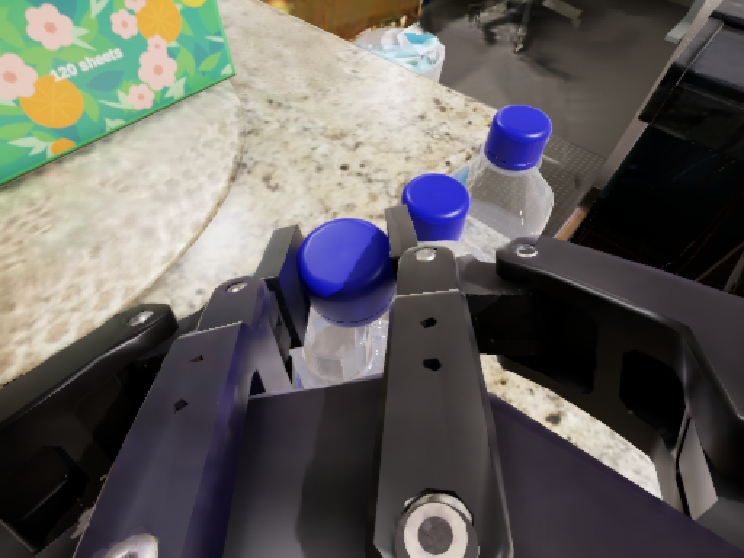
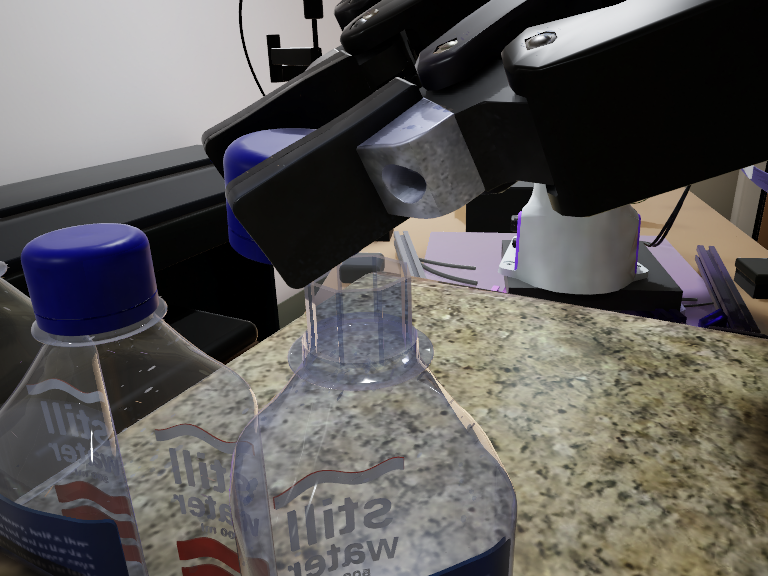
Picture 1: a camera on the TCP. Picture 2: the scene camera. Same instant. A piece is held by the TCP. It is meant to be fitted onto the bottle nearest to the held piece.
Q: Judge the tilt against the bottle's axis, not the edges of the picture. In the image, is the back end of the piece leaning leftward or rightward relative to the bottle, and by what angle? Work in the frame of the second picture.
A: Rightward, 4°
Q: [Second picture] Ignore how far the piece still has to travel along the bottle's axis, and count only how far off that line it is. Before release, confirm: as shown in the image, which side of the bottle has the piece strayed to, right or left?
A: Left
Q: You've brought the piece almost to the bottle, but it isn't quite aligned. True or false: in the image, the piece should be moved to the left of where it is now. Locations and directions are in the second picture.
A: False
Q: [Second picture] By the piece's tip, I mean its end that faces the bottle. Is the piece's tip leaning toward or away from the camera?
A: It's leaning away from the camera.
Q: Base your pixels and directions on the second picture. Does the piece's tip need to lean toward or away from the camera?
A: It needs to lean toward the camera.
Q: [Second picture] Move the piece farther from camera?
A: No
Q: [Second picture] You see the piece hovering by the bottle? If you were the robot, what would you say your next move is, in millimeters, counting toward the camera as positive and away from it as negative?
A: +4.1 mm
